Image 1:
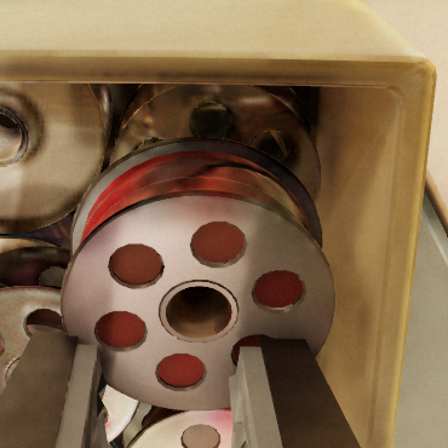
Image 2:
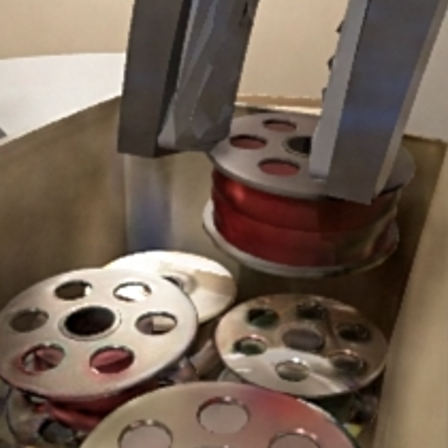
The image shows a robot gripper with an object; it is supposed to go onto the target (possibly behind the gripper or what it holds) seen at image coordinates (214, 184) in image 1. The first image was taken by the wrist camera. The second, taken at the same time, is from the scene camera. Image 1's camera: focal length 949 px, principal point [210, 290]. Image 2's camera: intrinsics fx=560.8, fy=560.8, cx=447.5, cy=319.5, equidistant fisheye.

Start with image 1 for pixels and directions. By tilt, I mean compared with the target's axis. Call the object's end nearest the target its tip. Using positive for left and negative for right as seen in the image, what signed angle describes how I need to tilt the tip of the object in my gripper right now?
-2°
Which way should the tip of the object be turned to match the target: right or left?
Right
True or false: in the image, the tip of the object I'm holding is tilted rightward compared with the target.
False
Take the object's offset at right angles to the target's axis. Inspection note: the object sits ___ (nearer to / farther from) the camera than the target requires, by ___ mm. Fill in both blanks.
Nearer to, 0.7 mm
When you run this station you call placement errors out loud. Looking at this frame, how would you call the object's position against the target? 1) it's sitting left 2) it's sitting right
1
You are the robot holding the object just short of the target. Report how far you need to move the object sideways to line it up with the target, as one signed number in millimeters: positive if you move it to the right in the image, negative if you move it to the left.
+2.0 mm
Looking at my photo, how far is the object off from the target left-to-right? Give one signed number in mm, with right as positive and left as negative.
-2.0 mm
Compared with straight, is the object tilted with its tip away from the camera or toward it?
It's tilted with its tip toward the camera.
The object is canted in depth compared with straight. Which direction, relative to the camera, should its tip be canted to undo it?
Away from the camera
